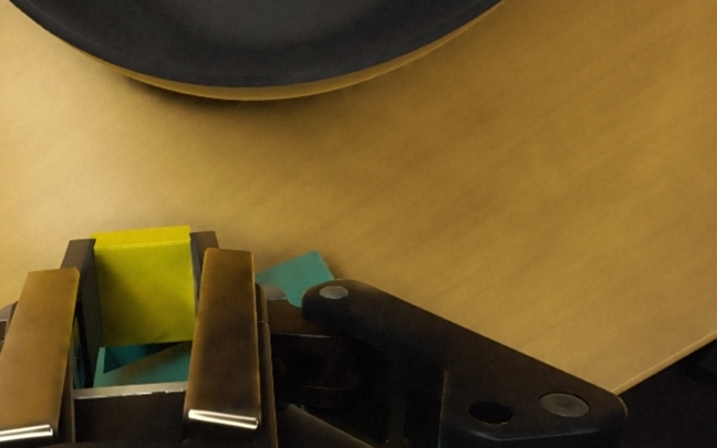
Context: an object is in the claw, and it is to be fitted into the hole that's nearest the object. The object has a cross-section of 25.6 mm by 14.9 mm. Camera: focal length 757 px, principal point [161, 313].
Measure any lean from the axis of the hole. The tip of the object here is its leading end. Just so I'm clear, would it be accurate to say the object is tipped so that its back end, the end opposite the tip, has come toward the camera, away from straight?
No
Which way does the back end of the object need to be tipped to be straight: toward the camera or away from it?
The back end needs to be tipped toward the camera.
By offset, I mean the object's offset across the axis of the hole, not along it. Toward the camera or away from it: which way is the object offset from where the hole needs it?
Toward
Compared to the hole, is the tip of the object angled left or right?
Left.
